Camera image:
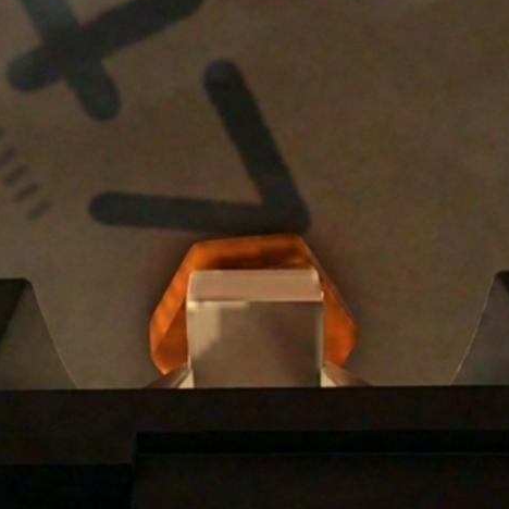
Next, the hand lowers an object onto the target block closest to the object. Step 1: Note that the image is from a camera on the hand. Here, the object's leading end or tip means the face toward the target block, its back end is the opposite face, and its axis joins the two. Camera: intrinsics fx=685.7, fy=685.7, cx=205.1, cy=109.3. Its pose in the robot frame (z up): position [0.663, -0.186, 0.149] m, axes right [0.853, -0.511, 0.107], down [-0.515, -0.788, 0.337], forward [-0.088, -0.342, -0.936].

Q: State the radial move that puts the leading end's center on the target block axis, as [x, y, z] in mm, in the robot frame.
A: [2.0, -1.2, 0.0]

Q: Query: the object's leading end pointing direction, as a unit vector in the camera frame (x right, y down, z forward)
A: [0.05, -0.23, 0.97]

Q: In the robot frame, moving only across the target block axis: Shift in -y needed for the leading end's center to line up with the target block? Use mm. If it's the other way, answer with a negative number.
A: 1.2

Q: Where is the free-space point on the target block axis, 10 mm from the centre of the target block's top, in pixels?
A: (264, 375)

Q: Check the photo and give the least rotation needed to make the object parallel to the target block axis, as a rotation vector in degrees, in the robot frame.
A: [10, 4, 0]

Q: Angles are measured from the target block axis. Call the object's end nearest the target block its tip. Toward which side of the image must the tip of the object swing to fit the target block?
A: Left

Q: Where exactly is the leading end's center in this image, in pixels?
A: (256, 379)

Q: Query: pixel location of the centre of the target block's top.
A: (257, 347)

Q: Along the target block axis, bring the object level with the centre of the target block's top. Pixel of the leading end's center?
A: (248, 348)

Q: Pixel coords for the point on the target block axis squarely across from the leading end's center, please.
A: (265, 378)

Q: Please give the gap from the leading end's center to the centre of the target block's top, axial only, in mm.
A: 11.2 mm

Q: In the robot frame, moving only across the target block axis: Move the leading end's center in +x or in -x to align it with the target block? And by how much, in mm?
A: +x, 2.0 mm

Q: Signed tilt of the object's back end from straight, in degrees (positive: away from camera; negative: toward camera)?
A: -8°

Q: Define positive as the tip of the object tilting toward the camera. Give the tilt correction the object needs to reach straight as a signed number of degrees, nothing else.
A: 8

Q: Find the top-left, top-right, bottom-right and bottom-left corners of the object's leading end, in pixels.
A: (190, 268), (317, 267), (317, 483), (200, 482)

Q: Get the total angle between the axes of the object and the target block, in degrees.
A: 11°
